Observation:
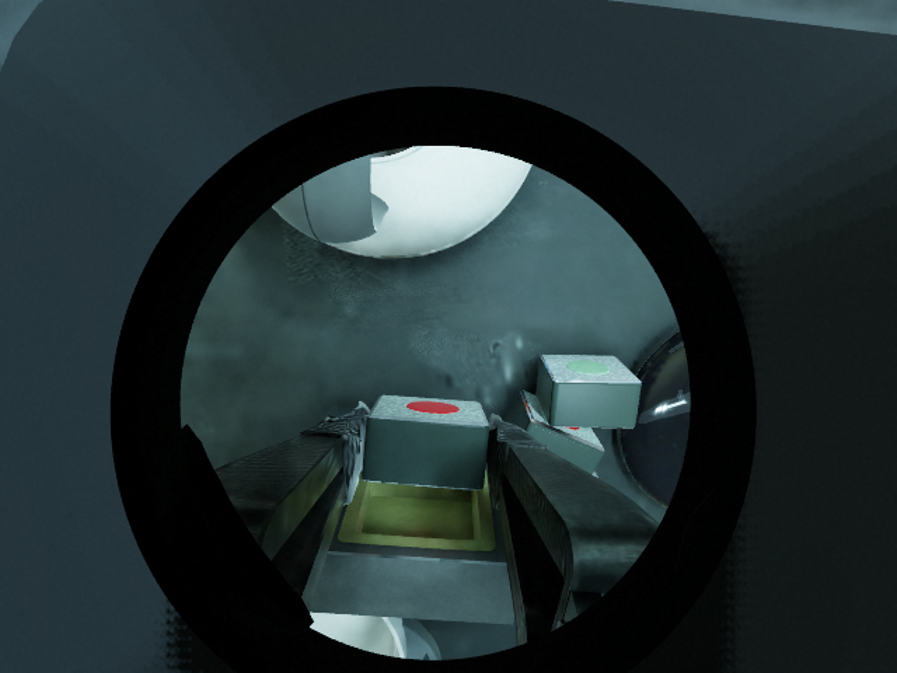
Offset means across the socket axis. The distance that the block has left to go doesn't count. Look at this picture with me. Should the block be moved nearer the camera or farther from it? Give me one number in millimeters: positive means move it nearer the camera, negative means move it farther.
-1.7 mm
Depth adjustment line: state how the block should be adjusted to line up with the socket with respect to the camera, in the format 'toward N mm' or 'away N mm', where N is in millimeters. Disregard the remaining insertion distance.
away 1.7 mm
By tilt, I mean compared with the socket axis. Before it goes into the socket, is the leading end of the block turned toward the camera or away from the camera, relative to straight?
toward
